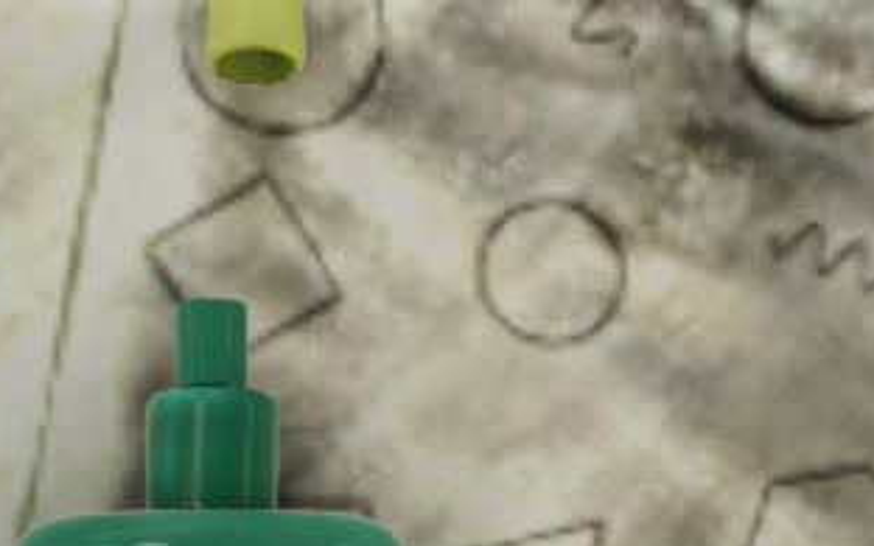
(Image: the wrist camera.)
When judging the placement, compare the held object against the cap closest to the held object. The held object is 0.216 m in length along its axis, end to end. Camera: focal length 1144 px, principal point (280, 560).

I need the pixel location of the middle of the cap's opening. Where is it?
(255, 66)
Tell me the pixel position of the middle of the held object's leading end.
(212, 306)
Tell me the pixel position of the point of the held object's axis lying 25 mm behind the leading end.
(212, 513)
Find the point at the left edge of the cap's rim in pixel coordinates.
(214, 65)
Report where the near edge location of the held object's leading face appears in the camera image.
(211, 298)
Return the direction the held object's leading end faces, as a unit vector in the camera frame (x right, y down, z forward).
[0.00, -1.00, 0.02]
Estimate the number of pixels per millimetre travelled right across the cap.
8.4
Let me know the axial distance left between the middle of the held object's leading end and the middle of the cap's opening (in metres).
0.0285 m
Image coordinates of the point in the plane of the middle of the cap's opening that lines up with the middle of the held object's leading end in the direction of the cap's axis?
(213, 71)
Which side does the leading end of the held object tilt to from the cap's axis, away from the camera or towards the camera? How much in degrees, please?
0 degrees
